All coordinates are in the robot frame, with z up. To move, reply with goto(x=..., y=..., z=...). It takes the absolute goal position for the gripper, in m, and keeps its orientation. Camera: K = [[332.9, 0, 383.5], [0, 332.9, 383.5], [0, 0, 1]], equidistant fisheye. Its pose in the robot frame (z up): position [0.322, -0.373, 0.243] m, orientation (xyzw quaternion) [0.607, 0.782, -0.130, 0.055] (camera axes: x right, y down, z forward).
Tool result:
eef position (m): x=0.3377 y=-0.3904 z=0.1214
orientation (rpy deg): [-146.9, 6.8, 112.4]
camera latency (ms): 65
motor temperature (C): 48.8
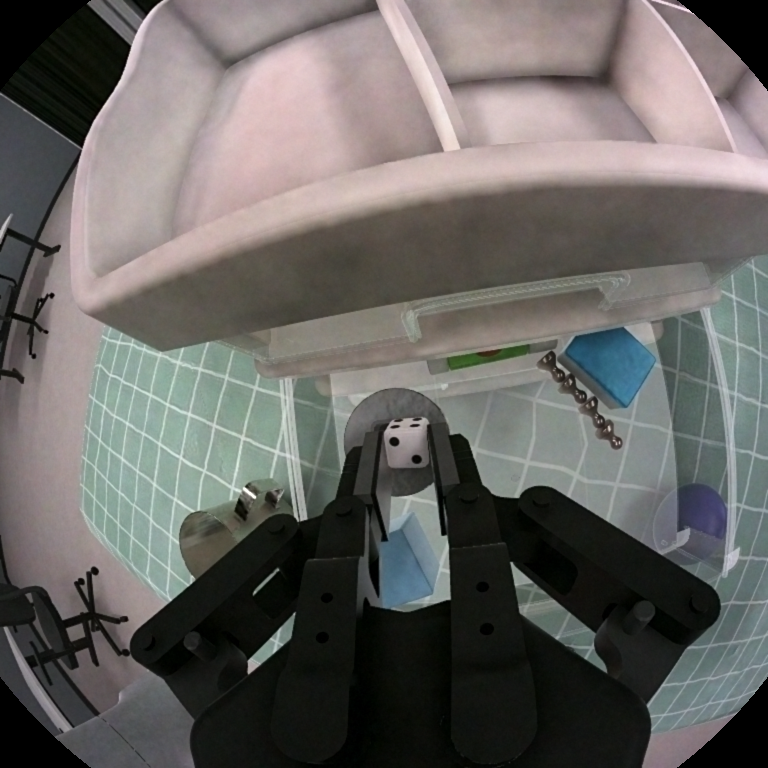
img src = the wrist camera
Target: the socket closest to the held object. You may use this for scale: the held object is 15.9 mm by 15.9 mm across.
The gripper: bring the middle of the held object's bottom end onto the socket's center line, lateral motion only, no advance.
goto(x=0.3436, y=-0.3986, z=0.1214)
